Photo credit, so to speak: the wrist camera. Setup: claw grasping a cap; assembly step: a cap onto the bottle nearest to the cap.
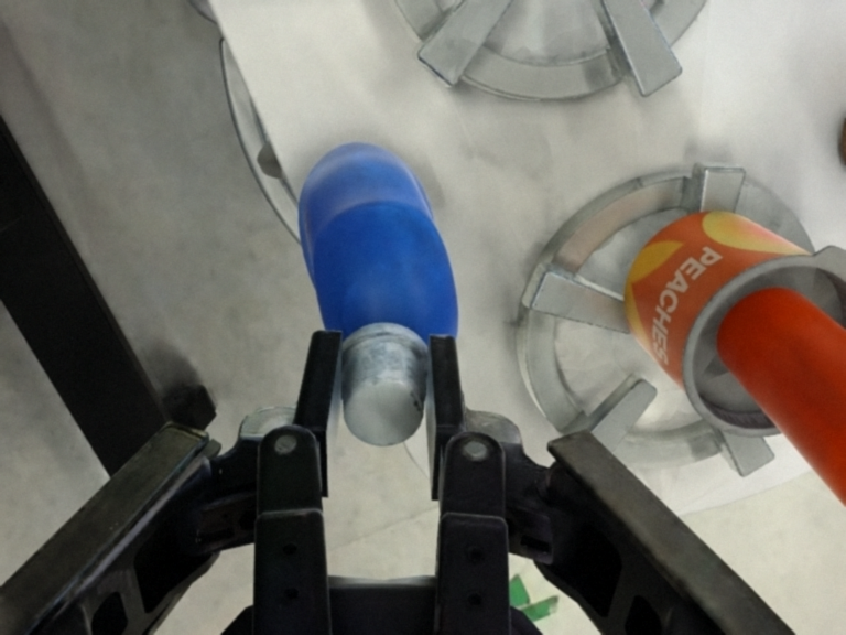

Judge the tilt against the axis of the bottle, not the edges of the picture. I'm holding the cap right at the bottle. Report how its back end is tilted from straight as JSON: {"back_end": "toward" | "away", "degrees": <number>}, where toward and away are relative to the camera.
{"back_end": "away", "degrees": 4.3}

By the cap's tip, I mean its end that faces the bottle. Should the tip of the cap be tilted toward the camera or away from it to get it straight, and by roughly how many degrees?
Away from the camera, 4.3°

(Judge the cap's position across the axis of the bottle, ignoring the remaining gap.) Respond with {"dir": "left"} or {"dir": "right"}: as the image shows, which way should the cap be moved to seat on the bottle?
{"dir": "right"}

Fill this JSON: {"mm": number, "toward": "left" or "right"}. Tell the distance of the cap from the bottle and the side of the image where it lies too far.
{"mm": 5.6, "toward": "left"}

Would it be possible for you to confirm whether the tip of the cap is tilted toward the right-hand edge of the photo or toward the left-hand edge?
It is tilted toward the right-hand edge.

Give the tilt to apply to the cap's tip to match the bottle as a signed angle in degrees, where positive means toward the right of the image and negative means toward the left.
-6.4°

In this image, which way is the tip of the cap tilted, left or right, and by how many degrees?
Right, 6.4 degrees

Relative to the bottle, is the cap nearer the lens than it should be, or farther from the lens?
Farther
